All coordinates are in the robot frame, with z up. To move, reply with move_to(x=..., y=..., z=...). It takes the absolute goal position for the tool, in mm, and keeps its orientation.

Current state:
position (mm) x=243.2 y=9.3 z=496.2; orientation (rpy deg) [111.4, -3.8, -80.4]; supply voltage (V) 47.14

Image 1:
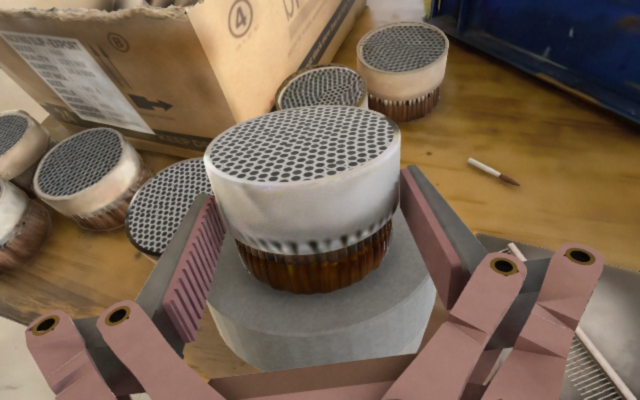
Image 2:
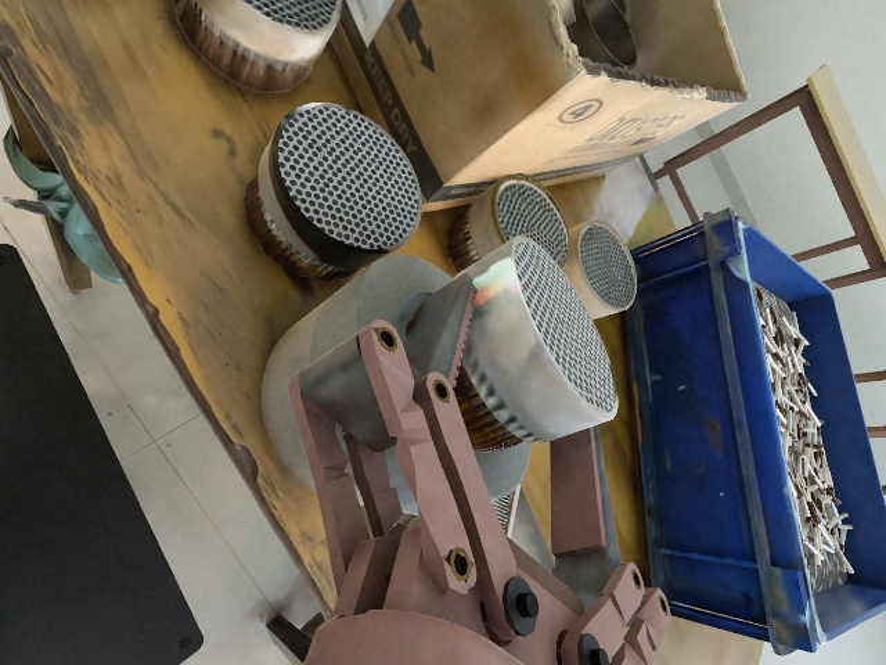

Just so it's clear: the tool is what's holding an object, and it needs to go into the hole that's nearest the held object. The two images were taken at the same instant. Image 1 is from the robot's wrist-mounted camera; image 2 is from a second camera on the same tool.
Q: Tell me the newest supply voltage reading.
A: 47.14 V
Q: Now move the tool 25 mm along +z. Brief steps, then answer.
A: Now at x=243.2 y=9.3 z=496.2
Move by x=0.0 y=0.0 z=25.0
x: 243.2 + 0.0 = 243.2
y: 9.3 + 0.0 = 9.3
z: 496.2 + 25.0 = 521.2
So: move_to(x=243.2, y=9.3, z=521.2)
